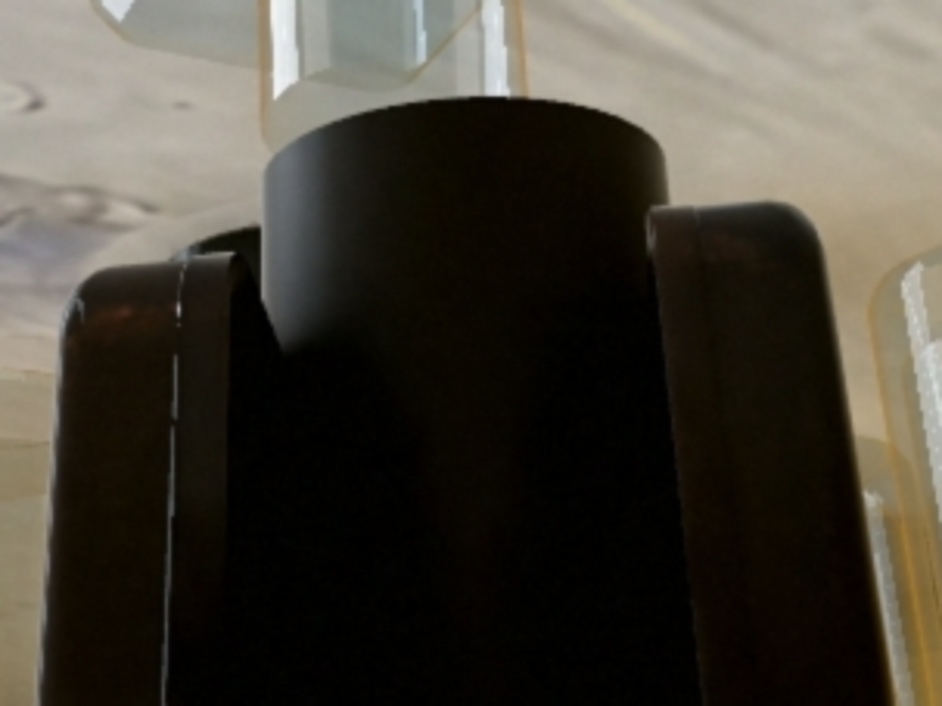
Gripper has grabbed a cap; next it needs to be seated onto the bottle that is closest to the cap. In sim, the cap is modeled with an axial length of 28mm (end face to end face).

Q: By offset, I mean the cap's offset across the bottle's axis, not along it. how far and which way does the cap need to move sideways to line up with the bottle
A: 3 mm left
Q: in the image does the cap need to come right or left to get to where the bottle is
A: left
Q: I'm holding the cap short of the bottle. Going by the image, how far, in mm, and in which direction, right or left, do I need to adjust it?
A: 3 mm, left
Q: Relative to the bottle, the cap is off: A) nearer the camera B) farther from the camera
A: B
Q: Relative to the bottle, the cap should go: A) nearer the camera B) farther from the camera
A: A
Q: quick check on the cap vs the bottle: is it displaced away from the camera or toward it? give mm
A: away from the camera, 3 mm
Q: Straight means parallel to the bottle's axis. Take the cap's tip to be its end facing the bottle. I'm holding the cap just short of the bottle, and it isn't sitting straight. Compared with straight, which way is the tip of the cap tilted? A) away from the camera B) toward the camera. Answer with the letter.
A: B
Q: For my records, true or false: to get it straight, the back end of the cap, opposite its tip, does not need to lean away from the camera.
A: True
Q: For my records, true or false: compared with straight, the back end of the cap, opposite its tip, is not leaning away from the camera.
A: False
